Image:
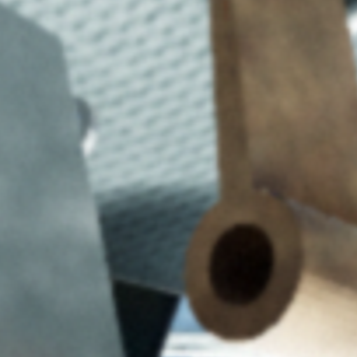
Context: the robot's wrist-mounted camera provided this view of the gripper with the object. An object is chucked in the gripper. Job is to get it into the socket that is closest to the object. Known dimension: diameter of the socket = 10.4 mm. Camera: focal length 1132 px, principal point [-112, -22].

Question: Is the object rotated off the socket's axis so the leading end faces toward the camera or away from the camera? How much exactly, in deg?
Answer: 2° away
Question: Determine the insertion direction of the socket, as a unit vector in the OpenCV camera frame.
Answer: [0.83, 0.37, 0.42]
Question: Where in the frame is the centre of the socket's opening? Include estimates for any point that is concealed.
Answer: [240, 264]
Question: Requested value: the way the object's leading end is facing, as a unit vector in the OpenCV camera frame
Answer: [0.80, 0.39, 0.46]
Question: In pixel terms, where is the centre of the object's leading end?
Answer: [83, 134]
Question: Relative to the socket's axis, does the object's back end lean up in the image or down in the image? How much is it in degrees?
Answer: 2° up
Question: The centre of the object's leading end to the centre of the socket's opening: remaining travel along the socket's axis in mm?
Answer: 21.8 mm
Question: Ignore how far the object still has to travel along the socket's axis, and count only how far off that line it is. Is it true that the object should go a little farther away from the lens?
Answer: No
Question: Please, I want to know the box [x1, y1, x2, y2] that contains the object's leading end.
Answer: [61, 104, 106, 165]
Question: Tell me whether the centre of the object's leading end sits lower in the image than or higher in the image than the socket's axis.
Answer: Higher
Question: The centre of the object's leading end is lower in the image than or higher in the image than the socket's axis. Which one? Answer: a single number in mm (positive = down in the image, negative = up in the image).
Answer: -7.7
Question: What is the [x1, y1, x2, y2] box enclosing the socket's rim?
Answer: [208, 223, 274, 306]
